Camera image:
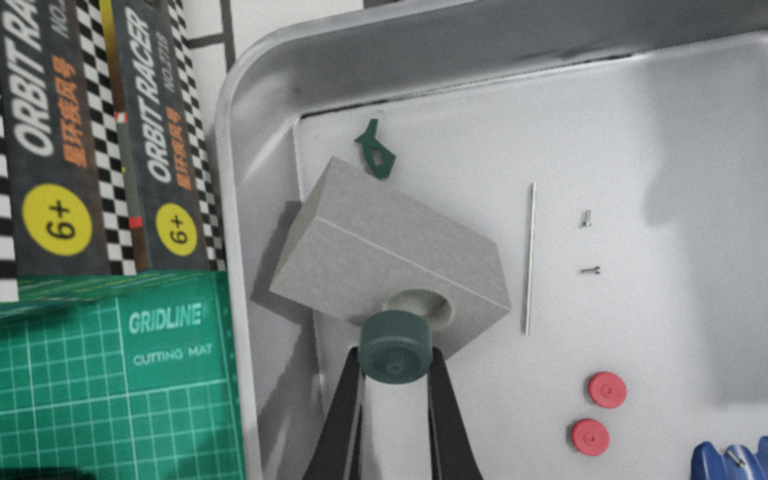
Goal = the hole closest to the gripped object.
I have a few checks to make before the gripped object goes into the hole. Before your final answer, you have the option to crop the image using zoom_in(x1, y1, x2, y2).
zoom_in(290, 250, 470, 430)
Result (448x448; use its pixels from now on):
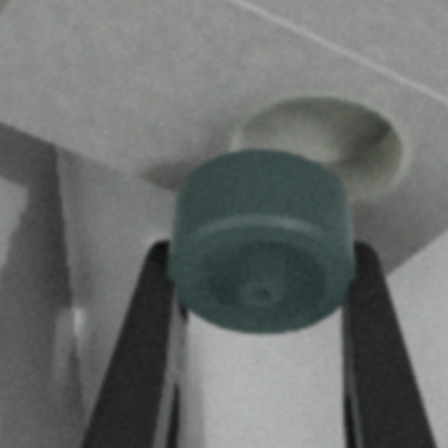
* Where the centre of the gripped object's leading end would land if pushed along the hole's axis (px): (264, 144)
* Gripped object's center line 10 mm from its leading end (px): (260, 275)
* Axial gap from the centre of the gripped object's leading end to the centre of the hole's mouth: 9 mm
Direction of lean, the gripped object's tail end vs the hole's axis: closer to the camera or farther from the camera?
Closer
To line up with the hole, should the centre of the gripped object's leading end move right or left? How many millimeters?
Right, 7 mm
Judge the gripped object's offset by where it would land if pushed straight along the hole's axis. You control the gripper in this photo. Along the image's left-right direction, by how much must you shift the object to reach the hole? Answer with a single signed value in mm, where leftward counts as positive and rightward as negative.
-7 mm
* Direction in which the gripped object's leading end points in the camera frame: [0.04, -0.59, 0.80]
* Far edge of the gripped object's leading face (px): (263, 262)
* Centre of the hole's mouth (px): (315, 154)
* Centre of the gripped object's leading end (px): (262, 205)
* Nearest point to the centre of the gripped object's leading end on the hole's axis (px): (316, 215)
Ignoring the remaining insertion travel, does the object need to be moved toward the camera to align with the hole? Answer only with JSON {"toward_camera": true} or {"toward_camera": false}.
{"toward_camera": false}
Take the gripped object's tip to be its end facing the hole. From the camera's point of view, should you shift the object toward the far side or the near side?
The far side
